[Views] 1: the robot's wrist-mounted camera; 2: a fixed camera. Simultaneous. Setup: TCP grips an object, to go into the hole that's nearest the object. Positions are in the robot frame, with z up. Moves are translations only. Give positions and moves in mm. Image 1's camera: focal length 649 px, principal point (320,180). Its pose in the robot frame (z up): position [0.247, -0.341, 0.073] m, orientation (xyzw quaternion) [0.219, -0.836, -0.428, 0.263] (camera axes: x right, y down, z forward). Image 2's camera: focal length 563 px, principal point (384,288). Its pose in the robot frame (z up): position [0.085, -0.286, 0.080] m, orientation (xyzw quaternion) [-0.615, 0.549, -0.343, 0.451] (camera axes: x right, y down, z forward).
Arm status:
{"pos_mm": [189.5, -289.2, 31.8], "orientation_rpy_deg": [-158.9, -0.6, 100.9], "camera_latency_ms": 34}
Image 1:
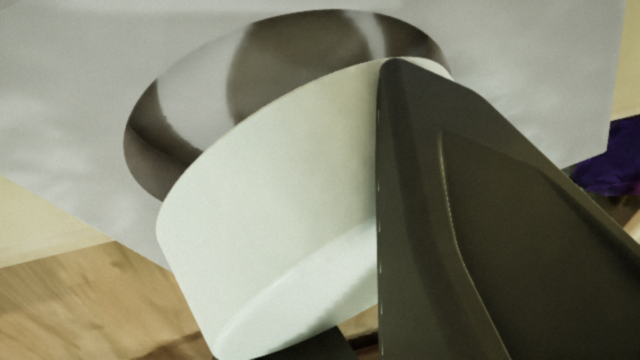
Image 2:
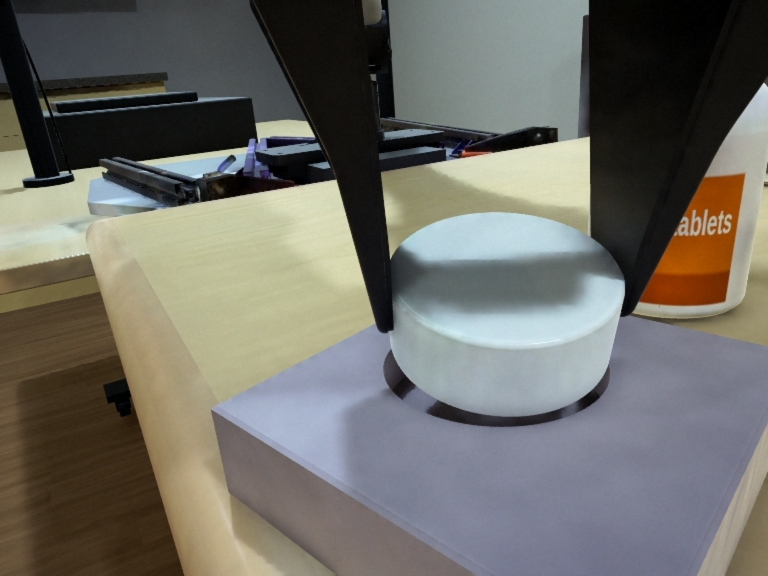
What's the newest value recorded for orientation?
[-158.9, -0.6, 100.9]
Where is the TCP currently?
[189.5, -289.2, 31.8]
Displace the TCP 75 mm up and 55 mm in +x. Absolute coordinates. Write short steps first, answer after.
Now at [189.5, -289.2, 31.8]
Move by [55.0, 0.0, 75.0]
x: 189.5 + 55.0 = 244.5
y: -289.2 + 0.0 = -289.2
z: 31.8 + 75.0 = 106.8
=> [244.5, -289.2, 106.8]
